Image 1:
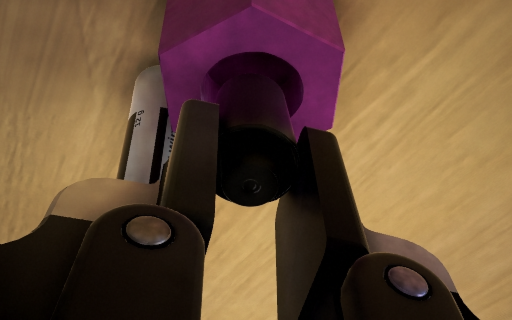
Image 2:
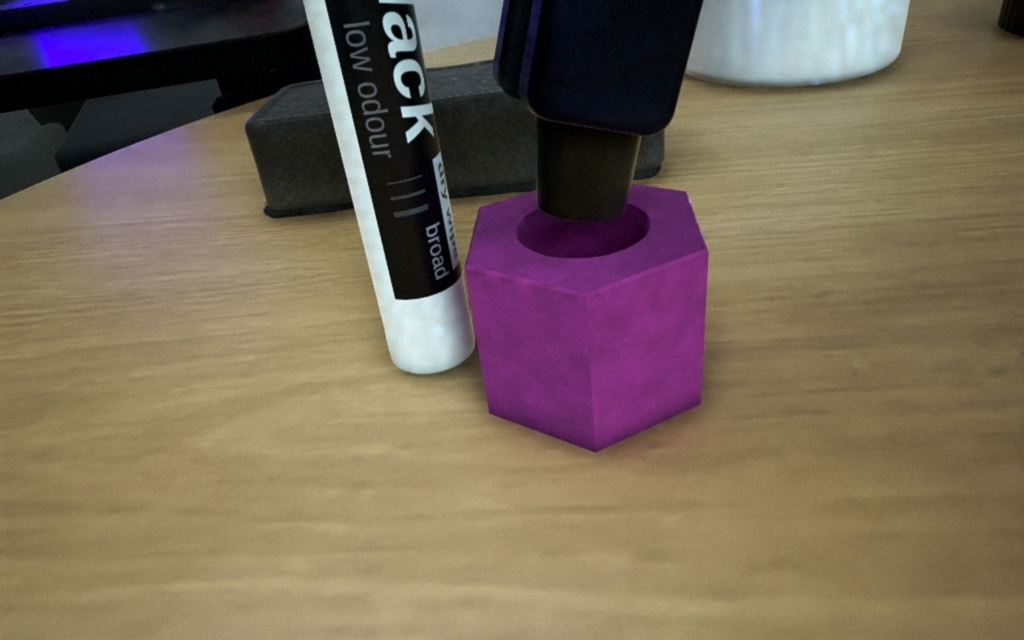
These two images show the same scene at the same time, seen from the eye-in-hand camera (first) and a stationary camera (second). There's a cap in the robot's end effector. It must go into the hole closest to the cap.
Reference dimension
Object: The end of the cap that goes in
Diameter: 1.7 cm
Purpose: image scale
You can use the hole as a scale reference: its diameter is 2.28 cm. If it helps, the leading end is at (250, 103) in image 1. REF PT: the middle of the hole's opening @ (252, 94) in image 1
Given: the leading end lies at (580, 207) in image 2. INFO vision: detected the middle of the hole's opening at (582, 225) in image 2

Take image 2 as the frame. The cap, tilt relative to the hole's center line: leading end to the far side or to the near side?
near side
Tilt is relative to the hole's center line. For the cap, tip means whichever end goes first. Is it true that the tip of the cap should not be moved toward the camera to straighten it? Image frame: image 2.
Yes
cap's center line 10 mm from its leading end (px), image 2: (586, 148)
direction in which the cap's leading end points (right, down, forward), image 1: [-0.01, -0.61, 0.80]
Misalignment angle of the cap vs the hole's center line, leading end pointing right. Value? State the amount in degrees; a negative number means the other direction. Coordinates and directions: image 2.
-9
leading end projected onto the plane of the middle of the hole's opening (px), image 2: (581, 224)
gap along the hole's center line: 3 mm
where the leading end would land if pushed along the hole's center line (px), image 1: (250, 94)
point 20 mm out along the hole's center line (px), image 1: (254, 161)
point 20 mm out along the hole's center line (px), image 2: (575, 109)
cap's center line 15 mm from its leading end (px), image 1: (250, 143)
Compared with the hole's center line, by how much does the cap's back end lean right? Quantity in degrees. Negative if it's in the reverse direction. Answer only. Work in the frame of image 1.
-1
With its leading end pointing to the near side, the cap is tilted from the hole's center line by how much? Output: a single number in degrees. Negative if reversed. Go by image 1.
-11
